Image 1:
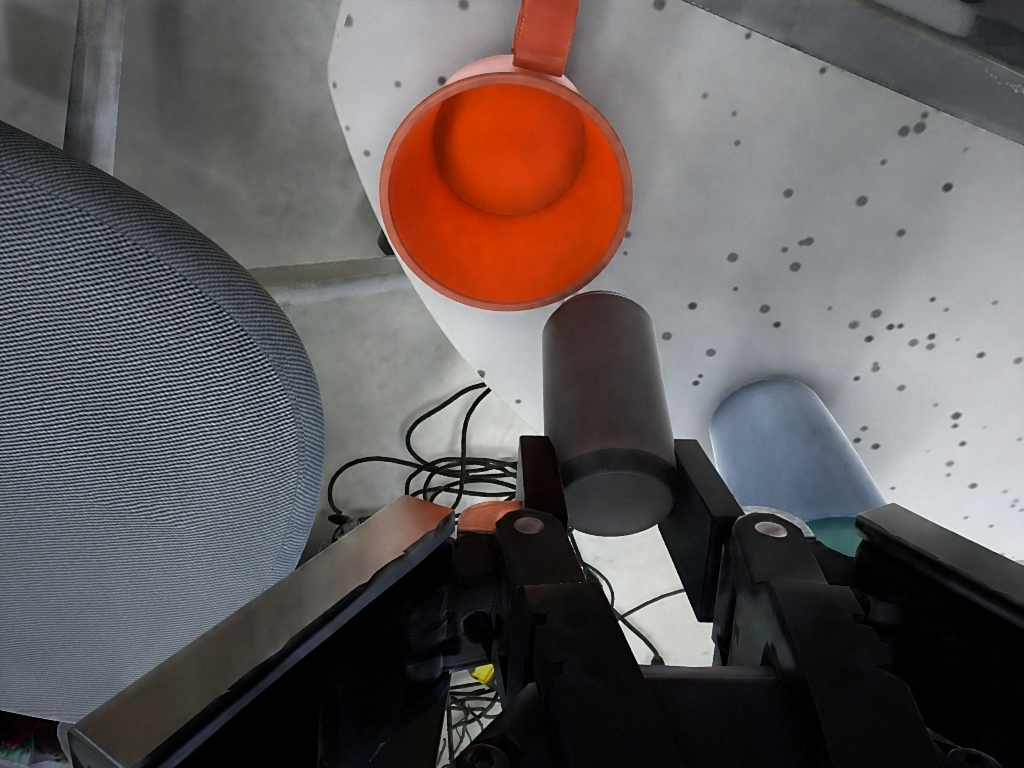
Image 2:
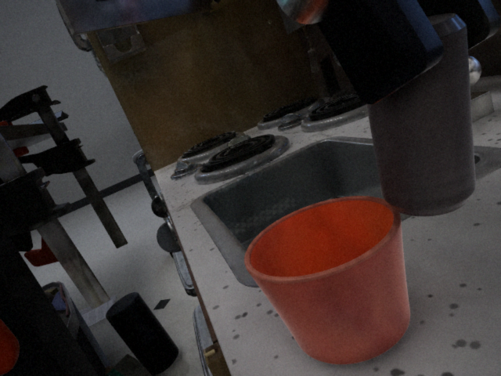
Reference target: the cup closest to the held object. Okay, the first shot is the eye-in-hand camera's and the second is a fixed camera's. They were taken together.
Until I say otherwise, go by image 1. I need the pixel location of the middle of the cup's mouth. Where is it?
(505, 204)

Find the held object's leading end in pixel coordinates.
(597, 327)

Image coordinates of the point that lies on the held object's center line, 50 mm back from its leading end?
(612, 489)

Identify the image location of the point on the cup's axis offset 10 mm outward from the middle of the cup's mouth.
(504, 224)

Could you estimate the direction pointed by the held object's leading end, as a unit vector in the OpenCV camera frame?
[0.01, -0.72, 0.69]

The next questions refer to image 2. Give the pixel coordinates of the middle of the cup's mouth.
(317, 231)

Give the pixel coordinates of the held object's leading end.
(427, 197)

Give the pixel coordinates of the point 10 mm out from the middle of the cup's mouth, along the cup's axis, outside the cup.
(308, 207)

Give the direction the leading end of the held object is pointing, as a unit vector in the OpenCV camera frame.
[0.28, 0.88, 0.38]

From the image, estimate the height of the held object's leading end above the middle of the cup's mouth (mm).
3.1 mm

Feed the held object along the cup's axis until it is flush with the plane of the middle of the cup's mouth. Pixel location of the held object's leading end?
(429, 206)

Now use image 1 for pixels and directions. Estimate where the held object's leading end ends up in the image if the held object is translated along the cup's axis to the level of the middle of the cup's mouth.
(596, 320)

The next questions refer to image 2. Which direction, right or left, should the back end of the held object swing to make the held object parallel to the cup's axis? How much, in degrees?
Left, 6°

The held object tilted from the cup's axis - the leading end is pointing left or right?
Left

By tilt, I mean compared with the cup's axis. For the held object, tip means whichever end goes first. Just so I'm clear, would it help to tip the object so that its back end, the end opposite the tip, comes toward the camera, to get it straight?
No

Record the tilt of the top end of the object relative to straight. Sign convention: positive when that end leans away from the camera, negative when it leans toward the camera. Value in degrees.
-6°

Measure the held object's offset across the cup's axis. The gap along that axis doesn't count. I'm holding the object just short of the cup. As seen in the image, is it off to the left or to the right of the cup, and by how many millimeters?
To the right, 38.4 mm

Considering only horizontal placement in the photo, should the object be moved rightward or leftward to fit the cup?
It should be moved leftward.

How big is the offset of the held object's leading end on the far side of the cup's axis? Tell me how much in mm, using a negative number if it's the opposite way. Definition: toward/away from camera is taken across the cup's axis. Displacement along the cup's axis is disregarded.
-4.4

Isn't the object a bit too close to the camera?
Yes
